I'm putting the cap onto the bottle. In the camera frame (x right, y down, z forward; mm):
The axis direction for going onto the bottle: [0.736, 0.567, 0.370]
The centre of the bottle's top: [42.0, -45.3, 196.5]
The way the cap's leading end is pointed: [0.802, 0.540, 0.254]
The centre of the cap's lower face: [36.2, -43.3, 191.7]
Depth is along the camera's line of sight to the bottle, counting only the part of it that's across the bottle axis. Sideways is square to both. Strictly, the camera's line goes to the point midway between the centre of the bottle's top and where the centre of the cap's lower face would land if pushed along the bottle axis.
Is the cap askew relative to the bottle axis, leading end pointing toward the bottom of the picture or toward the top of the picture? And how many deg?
Up, 6°
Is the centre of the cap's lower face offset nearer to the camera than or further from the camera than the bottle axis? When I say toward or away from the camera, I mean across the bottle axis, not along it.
Nearer
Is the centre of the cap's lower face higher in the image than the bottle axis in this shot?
No
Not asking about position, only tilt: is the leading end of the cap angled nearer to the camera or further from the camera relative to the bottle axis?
Nearer
